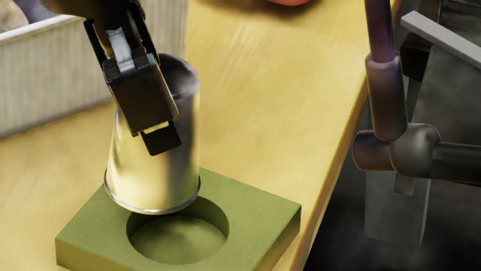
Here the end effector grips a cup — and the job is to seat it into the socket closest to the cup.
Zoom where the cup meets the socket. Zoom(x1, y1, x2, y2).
zoom(60, 11, 320, 271)
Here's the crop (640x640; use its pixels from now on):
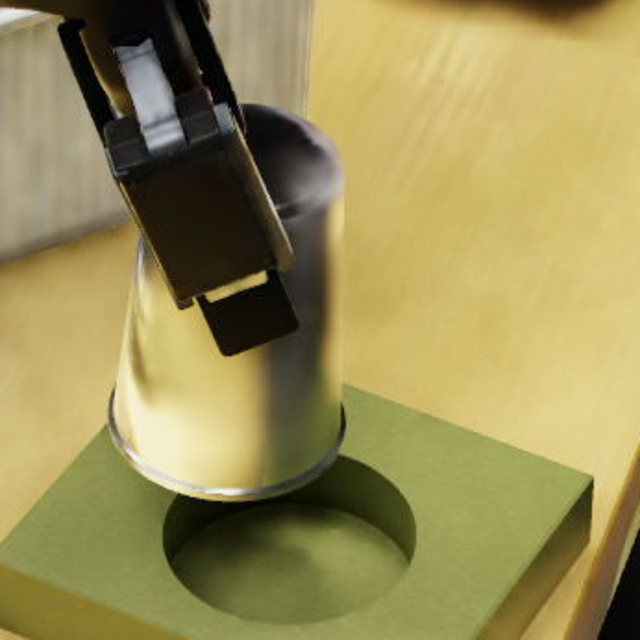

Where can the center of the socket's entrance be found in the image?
[289, 533]

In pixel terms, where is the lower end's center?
[226, 420]

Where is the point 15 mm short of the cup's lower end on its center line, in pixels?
[230, 378]

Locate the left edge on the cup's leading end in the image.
[107, 414]

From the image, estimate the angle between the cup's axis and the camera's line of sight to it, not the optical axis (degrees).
48

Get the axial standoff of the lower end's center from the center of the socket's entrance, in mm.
31

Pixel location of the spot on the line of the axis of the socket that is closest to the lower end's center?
[289, 450]

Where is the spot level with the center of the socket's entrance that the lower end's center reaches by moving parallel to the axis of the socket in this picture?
[228, 503]

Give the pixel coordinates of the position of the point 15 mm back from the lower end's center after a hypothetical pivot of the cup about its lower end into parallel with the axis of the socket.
[226, 379]

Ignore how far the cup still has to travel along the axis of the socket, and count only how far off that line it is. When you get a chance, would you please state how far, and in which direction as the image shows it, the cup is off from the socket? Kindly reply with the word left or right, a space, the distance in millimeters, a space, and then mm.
left 17 mm

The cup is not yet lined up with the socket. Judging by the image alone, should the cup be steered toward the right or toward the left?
Toward the right

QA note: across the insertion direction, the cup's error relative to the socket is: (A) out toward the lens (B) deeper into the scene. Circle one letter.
B

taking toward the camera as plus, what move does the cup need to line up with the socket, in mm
+12 mm

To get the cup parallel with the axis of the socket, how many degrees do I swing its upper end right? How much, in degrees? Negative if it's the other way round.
-4

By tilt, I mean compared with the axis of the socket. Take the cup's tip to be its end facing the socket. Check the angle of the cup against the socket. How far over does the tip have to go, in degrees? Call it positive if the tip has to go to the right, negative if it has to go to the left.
+4°
